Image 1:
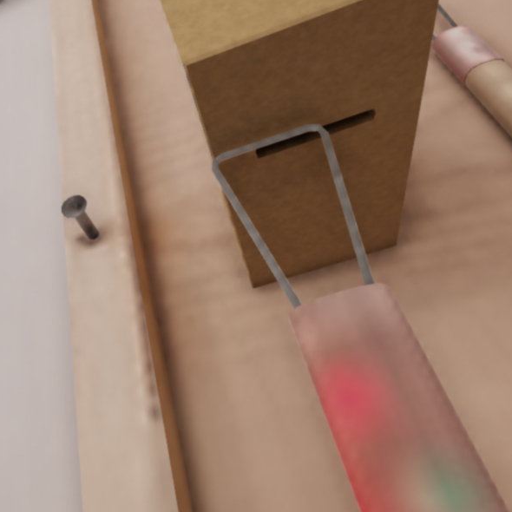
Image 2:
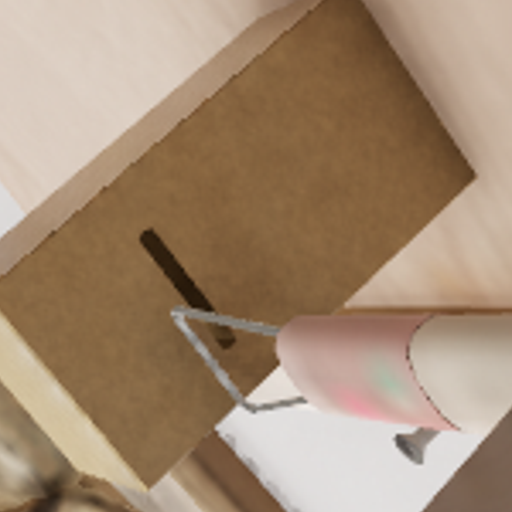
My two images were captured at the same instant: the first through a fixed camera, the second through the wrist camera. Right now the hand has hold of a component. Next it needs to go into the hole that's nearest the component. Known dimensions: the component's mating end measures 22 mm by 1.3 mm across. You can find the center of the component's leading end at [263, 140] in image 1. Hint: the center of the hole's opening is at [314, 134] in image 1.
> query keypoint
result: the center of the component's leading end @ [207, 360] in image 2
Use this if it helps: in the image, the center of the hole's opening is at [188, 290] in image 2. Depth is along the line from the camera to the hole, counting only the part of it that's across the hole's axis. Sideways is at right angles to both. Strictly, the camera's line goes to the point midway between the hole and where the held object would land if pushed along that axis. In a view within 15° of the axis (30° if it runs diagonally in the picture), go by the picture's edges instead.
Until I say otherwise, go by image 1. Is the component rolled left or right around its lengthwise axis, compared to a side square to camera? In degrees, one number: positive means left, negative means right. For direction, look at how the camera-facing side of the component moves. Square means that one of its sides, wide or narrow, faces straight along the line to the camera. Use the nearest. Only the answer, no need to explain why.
-10

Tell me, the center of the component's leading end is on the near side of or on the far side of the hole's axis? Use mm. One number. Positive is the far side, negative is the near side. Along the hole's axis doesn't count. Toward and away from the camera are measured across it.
-7.4
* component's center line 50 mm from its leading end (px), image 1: [383, 408]
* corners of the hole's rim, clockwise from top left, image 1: [254, 149], [376, 107], [375, 119], [256, 159]
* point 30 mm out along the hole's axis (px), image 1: [383, 260]
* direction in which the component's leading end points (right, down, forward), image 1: [-0.17, -0.78, 0.60]
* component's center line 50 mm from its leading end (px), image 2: [375, 369]
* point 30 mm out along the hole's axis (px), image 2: [274, 286]
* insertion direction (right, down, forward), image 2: [-0.40, -0.07, 0.91]
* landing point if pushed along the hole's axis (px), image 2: [203, 359]
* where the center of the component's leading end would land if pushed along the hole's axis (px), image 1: [260, 133]
